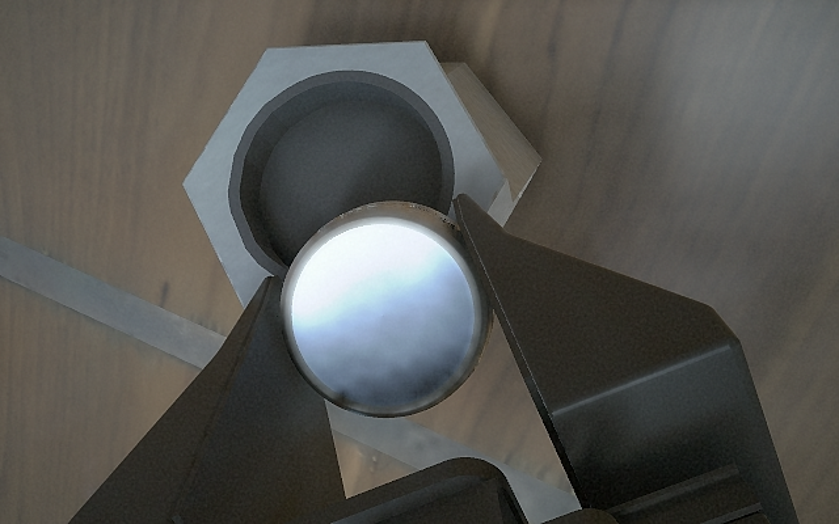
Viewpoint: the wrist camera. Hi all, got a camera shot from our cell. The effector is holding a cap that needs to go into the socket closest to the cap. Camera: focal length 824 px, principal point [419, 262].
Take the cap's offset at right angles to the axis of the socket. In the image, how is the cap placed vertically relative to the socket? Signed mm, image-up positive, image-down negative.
-27.7 mm
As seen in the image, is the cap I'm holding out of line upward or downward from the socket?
downward
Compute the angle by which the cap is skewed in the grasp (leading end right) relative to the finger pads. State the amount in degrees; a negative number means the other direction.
-1
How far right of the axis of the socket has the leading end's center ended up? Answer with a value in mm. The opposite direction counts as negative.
13.6
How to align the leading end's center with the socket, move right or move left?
Left
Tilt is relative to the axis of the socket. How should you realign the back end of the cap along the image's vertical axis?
Tilt it up
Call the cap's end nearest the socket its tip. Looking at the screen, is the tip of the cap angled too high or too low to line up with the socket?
Too high
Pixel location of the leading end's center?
[393, 302]
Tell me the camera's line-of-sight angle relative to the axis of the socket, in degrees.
21°
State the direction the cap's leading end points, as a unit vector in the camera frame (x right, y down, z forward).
[0.09, -0.09, 0.99]
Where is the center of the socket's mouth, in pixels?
[338, 180]
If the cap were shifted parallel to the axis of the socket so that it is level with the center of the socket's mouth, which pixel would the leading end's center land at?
[400, 306]
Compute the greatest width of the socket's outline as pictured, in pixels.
208 px
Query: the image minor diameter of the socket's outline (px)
193 px
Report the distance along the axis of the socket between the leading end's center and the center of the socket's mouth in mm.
7.8 mm
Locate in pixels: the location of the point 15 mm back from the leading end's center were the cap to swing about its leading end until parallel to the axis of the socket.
[377, 293]
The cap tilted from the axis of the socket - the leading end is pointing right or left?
Left
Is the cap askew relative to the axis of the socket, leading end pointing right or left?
Left
